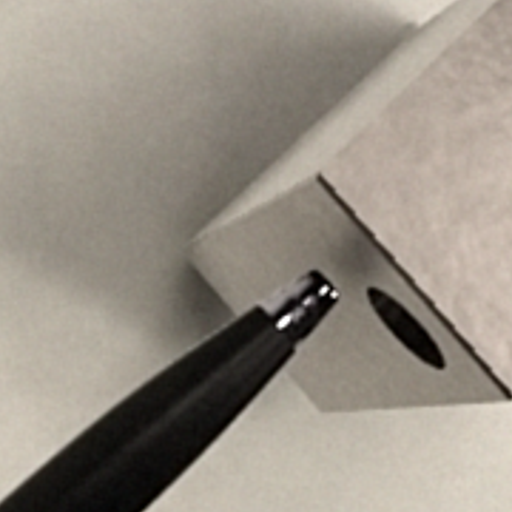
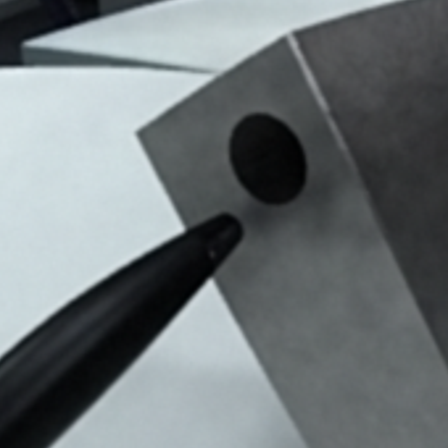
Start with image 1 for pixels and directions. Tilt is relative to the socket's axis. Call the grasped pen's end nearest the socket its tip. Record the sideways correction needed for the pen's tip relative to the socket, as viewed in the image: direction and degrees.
Left, 4°

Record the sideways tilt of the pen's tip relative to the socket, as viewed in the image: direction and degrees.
Right, 4°

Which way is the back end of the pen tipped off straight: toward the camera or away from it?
The back end is tipped away from the camera.

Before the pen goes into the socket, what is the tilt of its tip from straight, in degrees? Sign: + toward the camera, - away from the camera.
+5°

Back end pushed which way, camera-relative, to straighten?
Toward the camera.

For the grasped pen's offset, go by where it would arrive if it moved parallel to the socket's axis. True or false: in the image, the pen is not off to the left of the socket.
False

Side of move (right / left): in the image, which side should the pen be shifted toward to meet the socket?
Right

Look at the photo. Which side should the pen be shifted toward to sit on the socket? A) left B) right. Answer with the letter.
B

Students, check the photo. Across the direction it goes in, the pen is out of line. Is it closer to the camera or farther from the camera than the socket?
Farther

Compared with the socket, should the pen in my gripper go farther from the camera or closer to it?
It should go closer to the camera.
